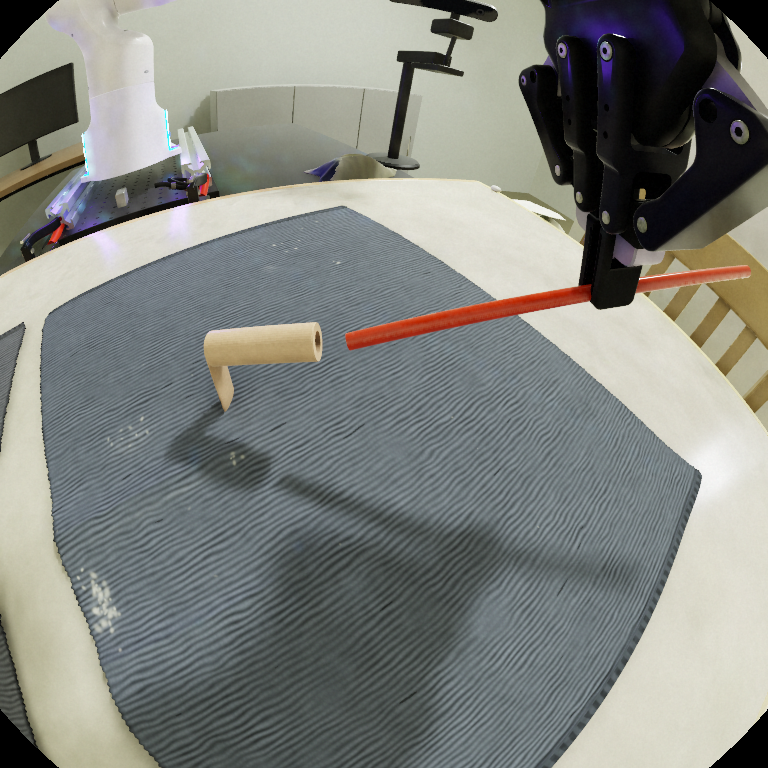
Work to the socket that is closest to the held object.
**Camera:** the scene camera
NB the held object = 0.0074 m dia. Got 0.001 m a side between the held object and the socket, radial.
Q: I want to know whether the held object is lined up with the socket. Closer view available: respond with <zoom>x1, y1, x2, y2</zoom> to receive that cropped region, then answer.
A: <zoom>270, 290, 400, 420</zoom>
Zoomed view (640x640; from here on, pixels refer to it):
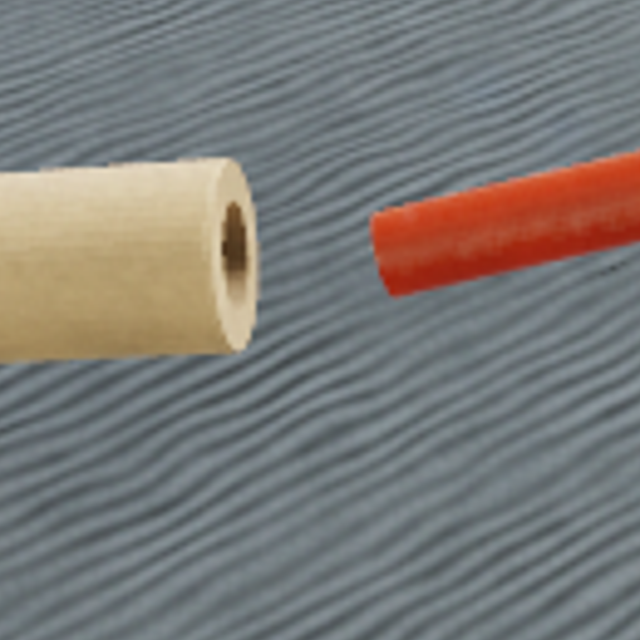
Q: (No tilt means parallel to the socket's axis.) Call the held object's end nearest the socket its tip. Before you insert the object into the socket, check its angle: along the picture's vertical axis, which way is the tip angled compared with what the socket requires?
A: Down
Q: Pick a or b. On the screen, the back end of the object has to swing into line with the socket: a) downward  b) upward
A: a
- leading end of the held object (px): [383, 256]
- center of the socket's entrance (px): [235, 255]
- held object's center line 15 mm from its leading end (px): [558, 215]
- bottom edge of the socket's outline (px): [238, 311]
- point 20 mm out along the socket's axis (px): [471, 245]
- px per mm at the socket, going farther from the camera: 2.8
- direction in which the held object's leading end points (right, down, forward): [-0.97, 0.21, 0.13]
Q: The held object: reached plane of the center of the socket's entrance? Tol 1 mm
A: no
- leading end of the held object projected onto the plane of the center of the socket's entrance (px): [236, 262]
